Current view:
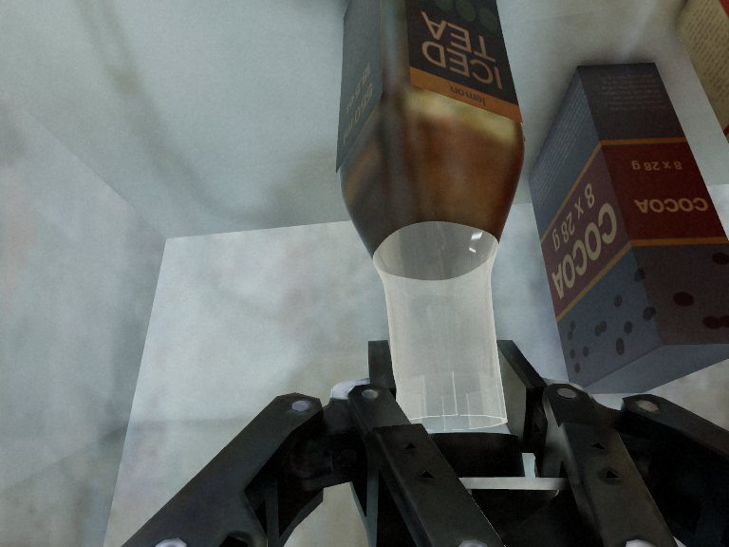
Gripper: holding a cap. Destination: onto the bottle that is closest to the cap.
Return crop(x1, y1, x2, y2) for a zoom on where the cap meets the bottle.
crop(280, 307, 520, 547)
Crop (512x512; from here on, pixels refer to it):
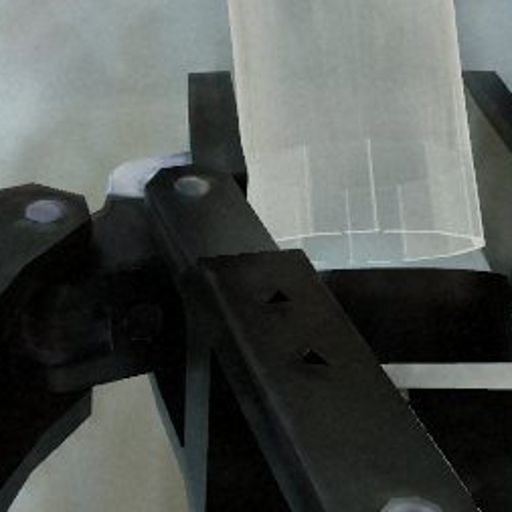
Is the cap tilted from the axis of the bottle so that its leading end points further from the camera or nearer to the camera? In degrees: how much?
0°
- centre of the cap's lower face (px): (366, 282)
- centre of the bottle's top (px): (362, 249)
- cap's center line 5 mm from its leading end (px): (369, 319)
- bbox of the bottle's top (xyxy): [243, 231, 485, 263]
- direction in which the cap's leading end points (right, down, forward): [-0.01, -0.91, 0.43]
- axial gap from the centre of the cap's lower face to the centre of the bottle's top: 4.5 mm
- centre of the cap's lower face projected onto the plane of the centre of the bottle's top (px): (363, 250)
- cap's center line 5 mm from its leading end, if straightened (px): (369, 319)
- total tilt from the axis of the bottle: 1°
